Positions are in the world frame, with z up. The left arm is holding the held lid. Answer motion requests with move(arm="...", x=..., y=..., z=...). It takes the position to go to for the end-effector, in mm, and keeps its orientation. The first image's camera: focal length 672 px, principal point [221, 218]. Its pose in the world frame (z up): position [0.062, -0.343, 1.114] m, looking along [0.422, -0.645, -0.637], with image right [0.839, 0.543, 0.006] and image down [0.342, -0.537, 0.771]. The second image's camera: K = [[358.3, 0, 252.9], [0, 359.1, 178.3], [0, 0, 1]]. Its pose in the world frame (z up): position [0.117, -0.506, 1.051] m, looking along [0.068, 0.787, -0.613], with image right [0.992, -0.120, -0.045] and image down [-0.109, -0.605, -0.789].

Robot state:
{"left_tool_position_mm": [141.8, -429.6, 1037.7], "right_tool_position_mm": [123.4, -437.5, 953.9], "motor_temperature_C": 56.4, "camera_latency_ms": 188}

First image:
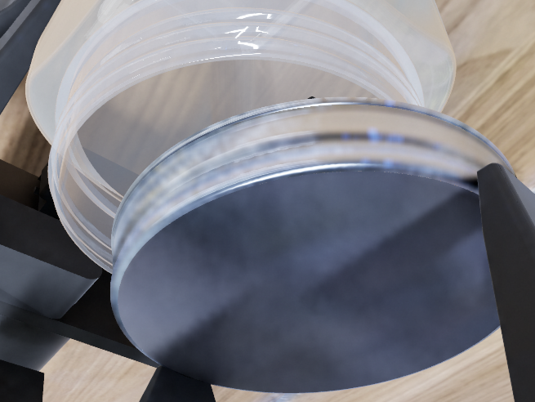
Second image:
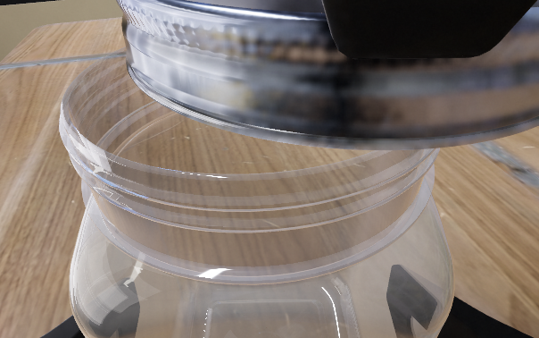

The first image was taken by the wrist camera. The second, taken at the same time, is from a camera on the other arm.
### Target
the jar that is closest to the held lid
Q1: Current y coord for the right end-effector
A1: -437.5

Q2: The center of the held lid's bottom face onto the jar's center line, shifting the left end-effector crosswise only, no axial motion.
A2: move(arm="left", x=123.8, y=-430.4, z=1037.7)

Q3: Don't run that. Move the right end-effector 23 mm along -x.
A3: move(arm="right", x=100.4, y=-437.5, z=953.9)
